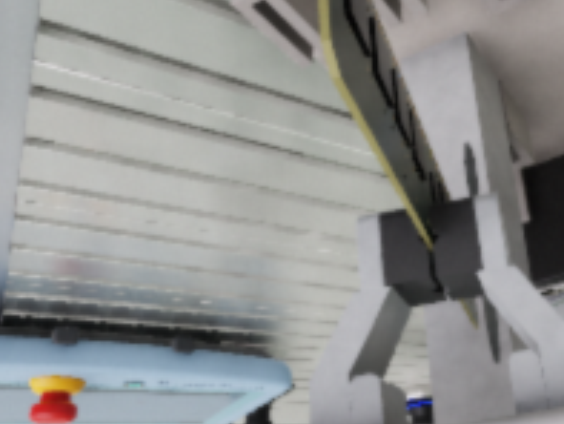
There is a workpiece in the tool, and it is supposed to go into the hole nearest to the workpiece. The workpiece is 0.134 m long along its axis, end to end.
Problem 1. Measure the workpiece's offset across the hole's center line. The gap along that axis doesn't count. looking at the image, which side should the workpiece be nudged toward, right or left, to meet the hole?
right

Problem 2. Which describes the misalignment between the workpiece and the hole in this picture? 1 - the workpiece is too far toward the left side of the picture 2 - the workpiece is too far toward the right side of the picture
1

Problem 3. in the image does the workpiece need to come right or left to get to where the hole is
right

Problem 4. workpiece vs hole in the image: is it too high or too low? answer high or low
high

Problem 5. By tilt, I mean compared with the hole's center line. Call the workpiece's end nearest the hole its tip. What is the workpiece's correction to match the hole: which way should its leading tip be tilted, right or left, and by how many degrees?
Right, 16.1 degrees

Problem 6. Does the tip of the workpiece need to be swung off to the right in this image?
Yes.

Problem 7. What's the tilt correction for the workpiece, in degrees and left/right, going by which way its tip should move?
16.1° right
